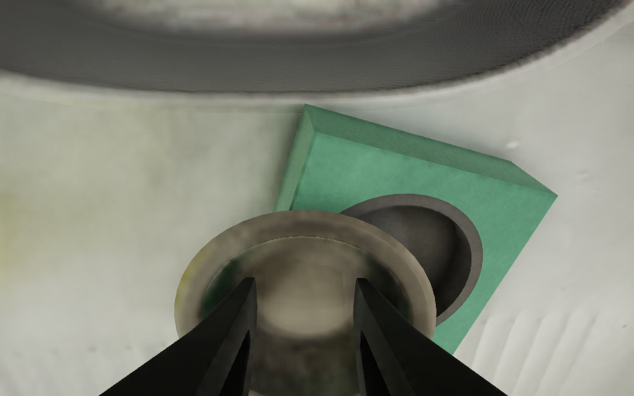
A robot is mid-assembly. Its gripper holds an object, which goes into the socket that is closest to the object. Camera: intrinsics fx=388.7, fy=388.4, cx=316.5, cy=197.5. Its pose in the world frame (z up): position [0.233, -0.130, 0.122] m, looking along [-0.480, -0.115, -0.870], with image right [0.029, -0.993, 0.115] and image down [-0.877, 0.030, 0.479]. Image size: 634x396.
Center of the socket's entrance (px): (389, 278)
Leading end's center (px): (307, 287)
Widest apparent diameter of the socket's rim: 170 px
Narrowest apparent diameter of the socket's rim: 126 px
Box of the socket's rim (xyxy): [306, 205, 471, 337]
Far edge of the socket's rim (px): (401, 334)
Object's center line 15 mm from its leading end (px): (305, 322)
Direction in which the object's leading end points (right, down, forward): [0.00, -0.41, 0.91]
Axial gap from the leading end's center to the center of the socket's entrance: 3.6 mm
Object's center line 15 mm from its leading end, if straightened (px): (312, 325)
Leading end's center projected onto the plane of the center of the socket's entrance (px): (305, 280)
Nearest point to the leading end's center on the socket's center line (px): (392, 285)
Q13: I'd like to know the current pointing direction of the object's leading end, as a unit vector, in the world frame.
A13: [-0.08, -0.12, -0.99]
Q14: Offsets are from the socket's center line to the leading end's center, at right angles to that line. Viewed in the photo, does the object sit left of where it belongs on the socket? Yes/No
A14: Yes
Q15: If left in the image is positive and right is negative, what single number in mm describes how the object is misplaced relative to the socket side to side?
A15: +26.0 mm
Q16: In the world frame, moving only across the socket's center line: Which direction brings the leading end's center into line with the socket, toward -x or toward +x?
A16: -x
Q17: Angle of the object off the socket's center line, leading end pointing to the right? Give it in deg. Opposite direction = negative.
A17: 5
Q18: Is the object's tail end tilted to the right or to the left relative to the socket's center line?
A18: Left
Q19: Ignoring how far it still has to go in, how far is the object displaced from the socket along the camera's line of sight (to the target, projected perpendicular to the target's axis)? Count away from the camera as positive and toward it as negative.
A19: -8.5 mm
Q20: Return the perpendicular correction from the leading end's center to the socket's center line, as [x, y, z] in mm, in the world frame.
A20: [-1.1, -27.3, 0.0]
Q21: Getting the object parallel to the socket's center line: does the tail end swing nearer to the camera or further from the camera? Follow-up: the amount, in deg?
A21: Further, 6°
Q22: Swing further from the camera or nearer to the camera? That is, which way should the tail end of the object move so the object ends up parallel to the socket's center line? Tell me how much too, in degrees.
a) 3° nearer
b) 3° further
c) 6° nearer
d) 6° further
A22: d
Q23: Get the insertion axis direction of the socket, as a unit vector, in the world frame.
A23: [0.00, 0.00, -1.00]
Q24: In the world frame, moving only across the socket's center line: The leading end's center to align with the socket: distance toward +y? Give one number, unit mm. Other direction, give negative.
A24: -27.3
